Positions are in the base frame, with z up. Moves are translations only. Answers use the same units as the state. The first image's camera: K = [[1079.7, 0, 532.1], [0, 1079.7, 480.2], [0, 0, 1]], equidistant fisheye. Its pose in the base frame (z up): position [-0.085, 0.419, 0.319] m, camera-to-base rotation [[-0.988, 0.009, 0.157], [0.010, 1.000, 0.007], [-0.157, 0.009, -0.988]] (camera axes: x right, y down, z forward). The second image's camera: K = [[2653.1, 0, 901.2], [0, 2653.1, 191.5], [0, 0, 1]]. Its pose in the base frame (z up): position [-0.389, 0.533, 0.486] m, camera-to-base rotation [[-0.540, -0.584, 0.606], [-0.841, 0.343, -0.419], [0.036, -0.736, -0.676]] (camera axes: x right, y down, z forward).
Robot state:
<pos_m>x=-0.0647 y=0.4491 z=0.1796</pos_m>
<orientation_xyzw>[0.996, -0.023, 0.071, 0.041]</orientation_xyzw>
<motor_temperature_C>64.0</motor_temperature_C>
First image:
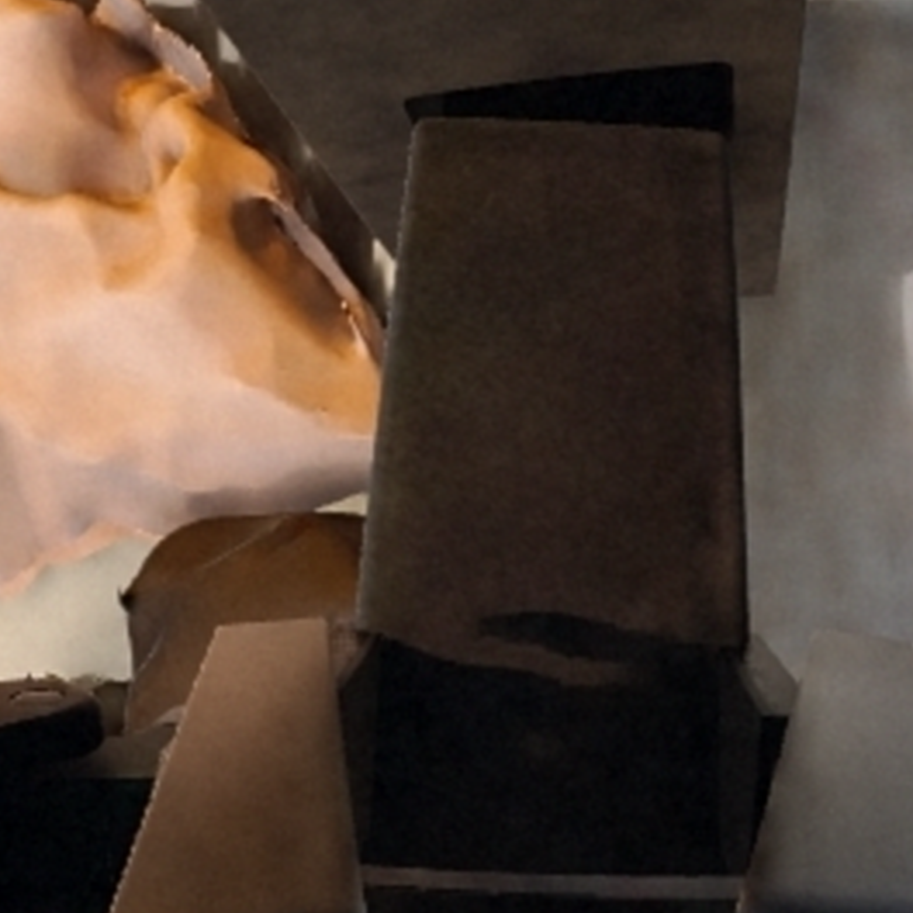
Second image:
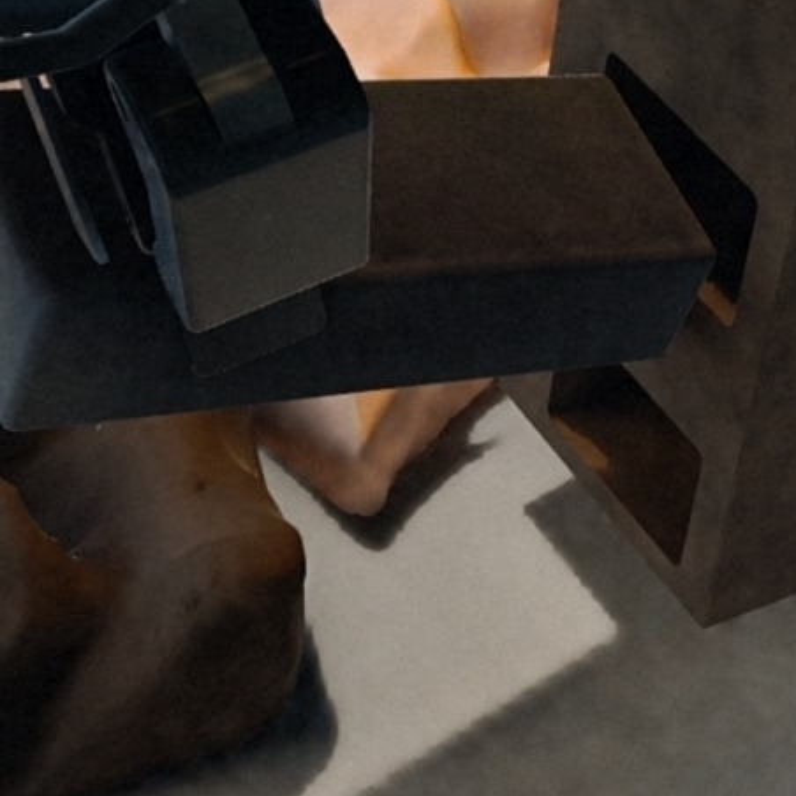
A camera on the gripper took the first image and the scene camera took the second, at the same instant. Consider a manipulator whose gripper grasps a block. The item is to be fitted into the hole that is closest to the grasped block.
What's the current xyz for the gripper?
x=-0.0647 y=0.4491 z=0.1796
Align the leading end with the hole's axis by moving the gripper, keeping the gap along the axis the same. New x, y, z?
x=-0.0671 y=0.4474 z=0.1867
